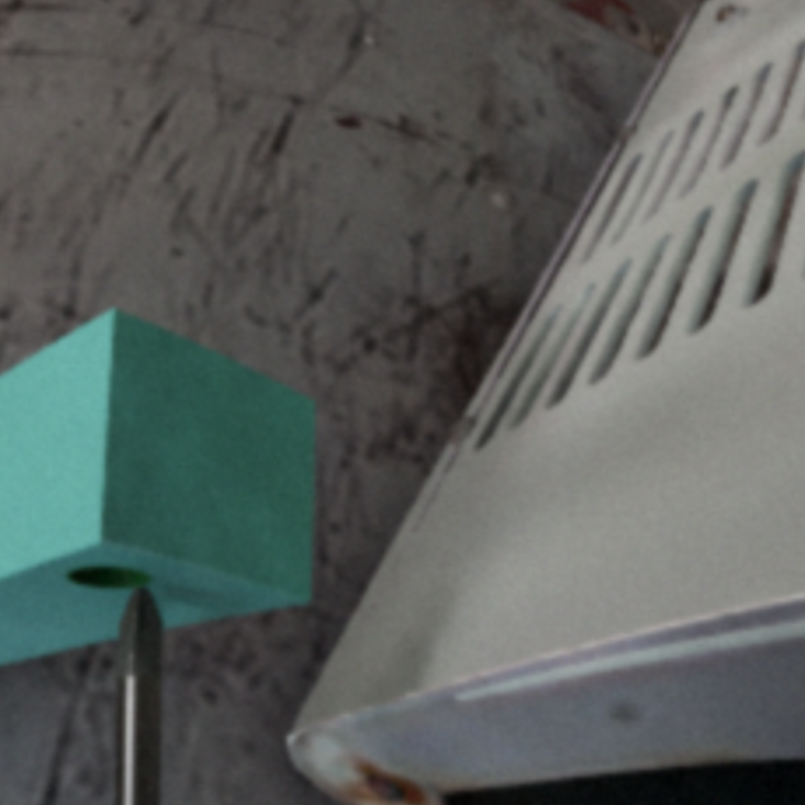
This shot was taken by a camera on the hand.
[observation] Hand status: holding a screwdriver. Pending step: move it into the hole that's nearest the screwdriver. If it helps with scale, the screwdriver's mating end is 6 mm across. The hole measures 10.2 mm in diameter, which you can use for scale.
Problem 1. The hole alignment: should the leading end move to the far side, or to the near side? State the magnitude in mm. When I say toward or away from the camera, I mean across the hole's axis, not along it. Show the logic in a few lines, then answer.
Leading end at (141, 587), hole at (108, 577)
Gap along the axis ≈ 1.1 mm
Pushed straight in, it lands at (141, 579)
Its miss has a component of 0.6 px to the far side
Scale that way ≈ 2.0 px/mm
Offset = 0.6 / 2.0 = 0.3 mm
Answer: 0.3 mm to the near side
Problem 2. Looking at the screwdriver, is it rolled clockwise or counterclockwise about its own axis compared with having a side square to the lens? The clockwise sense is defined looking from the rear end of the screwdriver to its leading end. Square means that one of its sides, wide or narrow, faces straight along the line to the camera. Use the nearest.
clockwise
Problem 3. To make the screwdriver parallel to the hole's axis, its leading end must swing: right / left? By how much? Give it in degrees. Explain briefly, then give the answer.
Leading end at (141, 587)
20 mm back along its center line: (138, 739)
If it were straight, that would be at (134, 738)
The difference has a component of 4.7 px right
At about 7.86 px/mm, that's 4.7 / 7.86 = 0.6 mm
Its rear end leans asin(0.6 / 20) = 2° that way, so its leading end points left
Answer: 2° right
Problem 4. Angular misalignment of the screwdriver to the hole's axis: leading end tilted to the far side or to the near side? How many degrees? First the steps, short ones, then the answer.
If it were straight, the screwdriver would be seen about 75° from end-on
It's seen about 81° from end-on
Its rear end leans 81 - 75 = 6° to the far side, so its leading end points to the near side
Answer: 6° to the near side
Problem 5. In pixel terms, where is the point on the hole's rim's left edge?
(68, 576)
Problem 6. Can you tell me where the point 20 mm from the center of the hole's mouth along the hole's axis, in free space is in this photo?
(101, 728)
